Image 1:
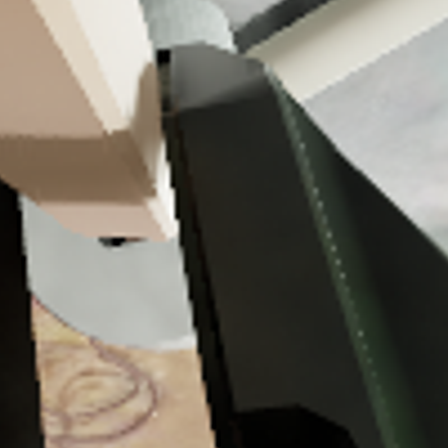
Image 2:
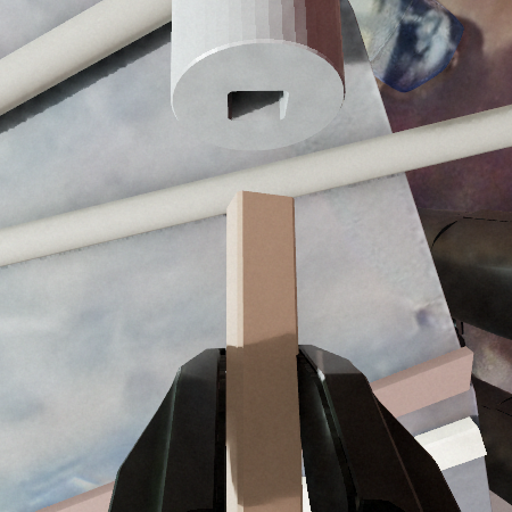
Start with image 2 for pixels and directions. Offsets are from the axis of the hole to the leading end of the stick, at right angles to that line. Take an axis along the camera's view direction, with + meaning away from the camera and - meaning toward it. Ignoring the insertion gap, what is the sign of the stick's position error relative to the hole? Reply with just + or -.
-
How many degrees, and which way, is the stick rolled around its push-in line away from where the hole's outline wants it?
16° clockwise.
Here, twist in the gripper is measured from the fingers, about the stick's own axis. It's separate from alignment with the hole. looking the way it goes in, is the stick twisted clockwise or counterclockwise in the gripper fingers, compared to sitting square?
clockwise
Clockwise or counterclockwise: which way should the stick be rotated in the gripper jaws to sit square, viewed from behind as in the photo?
Counterclockwise
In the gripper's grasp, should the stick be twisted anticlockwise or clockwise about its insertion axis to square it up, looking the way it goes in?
Anticlockwise
